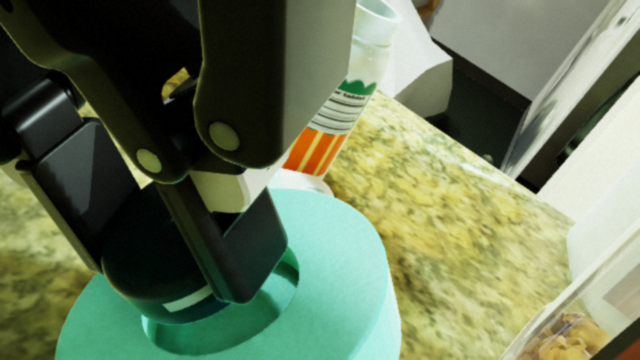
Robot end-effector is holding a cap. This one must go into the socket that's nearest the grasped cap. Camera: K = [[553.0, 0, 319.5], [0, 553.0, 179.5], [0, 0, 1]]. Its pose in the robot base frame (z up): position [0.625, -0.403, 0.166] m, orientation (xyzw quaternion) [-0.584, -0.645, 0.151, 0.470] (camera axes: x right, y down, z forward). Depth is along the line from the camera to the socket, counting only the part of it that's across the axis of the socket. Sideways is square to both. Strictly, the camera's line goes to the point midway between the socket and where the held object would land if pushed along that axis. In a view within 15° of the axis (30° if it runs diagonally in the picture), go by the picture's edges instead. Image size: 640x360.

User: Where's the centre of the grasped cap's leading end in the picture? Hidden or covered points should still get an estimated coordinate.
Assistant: (200,254)
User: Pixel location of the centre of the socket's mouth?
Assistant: (220,287)
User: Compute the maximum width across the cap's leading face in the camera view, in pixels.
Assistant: 162 px
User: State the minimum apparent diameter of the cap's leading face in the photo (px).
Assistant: 106 px
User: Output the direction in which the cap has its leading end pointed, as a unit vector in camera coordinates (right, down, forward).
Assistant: [0.32, 0.66, 0.68]
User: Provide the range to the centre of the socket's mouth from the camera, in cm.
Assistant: 14.7 cm
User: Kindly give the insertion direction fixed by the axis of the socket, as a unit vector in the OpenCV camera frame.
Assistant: [0.23, 0.81, 0.54]
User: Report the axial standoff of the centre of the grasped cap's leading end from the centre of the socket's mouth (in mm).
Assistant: 7 mm
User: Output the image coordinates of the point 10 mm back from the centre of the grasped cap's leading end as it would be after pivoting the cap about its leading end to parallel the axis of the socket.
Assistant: (186,225)
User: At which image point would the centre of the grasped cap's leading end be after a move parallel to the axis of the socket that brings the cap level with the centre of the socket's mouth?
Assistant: (210,274)
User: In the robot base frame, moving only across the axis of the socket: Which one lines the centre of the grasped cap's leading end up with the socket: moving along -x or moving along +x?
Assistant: +x
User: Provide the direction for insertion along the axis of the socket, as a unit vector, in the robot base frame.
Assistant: [0.10, 0.62, -0.78]
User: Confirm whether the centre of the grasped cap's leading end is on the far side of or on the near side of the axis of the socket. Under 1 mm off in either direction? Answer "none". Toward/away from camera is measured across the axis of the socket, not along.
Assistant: Far side
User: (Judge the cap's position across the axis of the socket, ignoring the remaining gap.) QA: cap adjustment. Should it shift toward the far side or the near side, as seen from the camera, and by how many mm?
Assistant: Near side, 7 mm
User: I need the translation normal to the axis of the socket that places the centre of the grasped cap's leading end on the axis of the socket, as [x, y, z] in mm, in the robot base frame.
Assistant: [6.0, 2.1, 2.4]
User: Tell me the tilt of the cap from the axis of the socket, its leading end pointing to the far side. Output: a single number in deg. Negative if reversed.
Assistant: 7.7
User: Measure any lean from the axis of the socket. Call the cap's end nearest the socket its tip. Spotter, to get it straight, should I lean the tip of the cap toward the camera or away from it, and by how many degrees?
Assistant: Toward the camera, 7.7°
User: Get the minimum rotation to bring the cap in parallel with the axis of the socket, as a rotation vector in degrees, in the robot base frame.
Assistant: [-7, -8, -7]
